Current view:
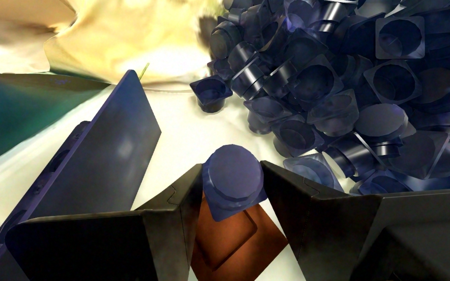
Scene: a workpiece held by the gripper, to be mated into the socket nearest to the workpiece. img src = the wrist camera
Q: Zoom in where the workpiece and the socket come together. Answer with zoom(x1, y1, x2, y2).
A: zoom(90, 21, 350, 281)
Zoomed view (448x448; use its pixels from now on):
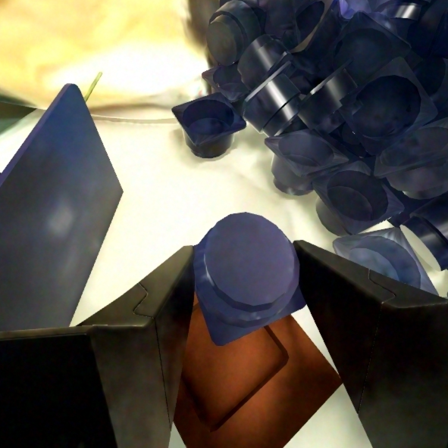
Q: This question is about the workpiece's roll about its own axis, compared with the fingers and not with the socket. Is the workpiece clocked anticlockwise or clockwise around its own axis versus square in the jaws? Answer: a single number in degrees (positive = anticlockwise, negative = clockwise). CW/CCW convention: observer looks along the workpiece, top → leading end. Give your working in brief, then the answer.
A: Across its leading end, its midline runs from (196, 296) to (285, 259)
Square in the fingers, that would run from (194, 280) to (290, 274)
So it's rolled about 19° anticlockwise
=> +19
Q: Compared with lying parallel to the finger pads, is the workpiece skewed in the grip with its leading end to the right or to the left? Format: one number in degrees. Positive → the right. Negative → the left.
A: 0
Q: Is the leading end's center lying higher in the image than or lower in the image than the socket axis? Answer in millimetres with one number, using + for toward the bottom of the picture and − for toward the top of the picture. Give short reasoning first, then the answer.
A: Leading end at (242, 277), socket at (222, 346)
Gap along the axis ≈ 14.9 mm
Pushed straight in, it lands at (240, 285)
Its miss has a component of 61.1 px toward the top of the picture
Scale that way ≈ 2.3 px/mm
Offset = 61.1 / 2.3 = 26.6 mm
=> -26.6
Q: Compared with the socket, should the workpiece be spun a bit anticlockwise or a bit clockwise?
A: anticlockwise
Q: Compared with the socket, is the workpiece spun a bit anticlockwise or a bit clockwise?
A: clockwise
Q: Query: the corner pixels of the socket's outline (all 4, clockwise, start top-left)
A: (153, 335), (232, 277), (292, 358), (209, 437)
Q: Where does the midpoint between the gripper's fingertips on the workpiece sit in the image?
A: (241, 255)
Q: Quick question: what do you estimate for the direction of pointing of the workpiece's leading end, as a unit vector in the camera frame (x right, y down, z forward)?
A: [-0.04, 0.51, 0.86]
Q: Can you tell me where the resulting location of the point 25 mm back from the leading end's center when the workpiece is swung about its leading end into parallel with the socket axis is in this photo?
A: (248, 258)
